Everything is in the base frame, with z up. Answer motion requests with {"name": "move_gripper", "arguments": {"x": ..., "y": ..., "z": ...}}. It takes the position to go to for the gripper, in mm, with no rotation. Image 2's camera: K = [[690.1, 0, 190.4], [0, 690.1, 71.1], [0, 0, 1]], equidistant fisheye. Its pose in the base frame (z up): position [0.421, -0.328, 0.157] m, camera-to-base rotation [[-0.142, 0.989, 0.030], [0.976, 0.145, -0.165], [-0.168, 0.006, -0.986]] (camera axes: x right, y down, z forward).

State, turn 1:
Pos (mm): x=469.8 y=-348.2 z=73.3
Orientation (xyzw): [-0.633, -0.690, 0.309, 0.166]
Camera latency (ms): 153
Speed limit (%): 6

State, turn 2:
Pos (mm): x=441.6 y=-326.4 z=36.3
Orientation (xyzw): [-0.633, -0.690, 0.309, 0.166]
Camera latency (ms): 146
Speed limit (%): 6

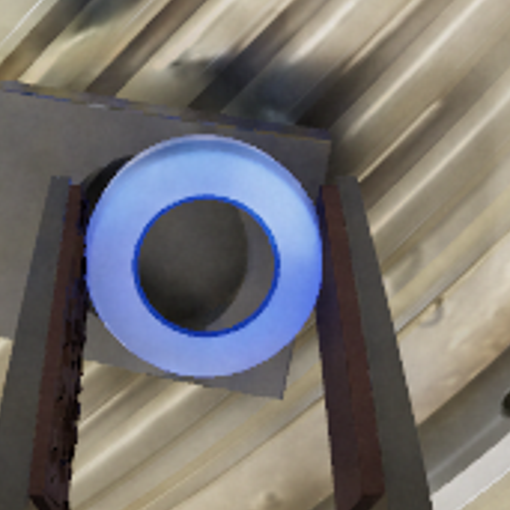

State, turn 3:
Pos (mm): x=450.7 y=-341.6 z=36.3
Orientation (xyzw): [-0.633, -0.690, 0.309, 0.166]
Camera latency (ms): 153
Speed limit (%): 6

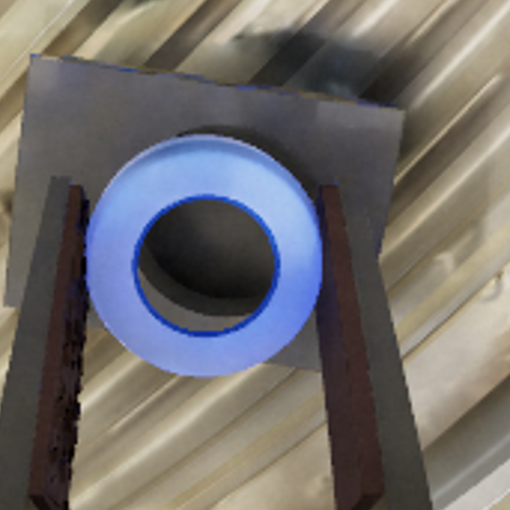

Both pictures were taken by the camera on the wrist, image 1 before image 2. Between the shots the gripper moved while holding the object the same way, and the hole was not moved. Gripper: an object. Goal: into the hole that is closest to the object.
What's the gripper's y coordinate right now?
-341.6 mm
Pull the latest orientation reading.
[-0.633, -0.690, 0.309, 0.166]
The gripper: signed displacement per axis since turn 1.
x=-19.1 y=6.6 z=-37.0
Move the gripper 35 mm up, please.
{"name": "move_gripper", "arguments": {"x": 450.7, "y": -341.6, "z": 71.3}}
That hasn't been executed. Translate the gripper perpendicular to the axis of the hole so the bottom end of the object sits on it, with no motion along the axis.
{"name": "move_gripper", "arguments": {"x": 450.6, "y": -340.4, "z": 36.3}}
